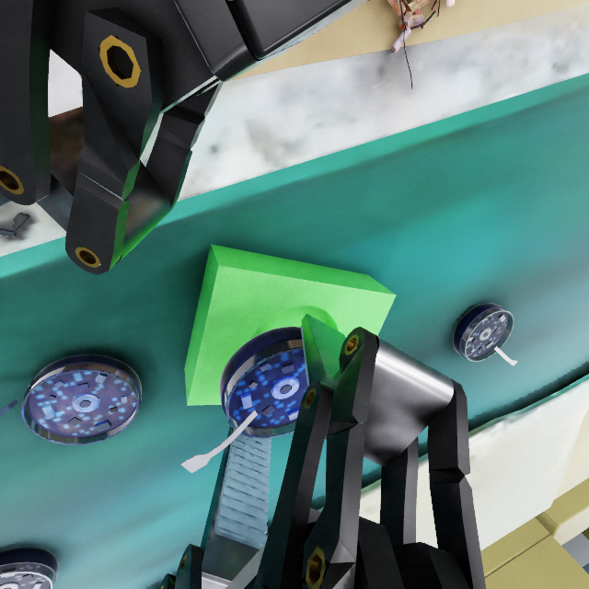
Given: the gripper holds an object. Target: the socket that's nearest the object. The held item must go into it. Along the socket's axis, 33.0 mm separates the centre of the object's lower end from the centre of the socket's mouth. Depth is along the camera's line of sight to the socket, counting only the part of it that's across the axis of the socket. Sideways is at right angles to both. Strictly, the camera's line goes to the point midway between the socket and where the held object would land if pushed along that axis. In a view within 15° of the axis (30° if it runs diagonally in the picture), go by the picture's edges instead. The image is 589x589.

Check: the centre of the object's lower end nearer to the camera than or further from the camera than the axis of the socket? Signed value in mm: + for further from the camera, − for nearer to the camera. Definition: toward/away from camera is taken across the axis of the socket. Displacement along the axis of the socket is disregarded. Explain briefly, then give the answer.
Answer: Leading end at (276, 368), socket at (294, 347)
Gap along the axis ≈ 33.0 mm
Pushed straight in, it lands at (261, 336)
Its miss has a component of 26.0 px nearer to the camera
Scale that way ≈ 1.15 px/mm
Offset = 26.0 / 1.15 = 22.6 mm
Answer: -22.6
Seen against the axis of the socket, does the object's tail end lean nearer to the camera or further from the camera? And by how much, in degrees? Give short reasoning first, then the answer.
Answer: If it were straight, the object would be seen about 43° from end-on
It's seen about 48° from end-on
Its tail end leans 48 - 43 = 5° further from the camera, so its leading end points nearer to the camera
Answer: further, 5°
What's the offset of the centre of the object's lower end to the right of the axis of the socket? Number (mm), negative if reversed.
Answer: -16.0
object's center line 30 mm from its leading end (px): (295, 411)
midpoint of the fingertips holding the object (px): (284, 377)
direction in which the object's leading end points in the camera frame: [-0.35, -0.51, 0.79]
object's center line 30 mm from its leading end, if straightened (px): (294, 408)
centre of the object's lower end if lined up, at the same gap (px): (313, 379)
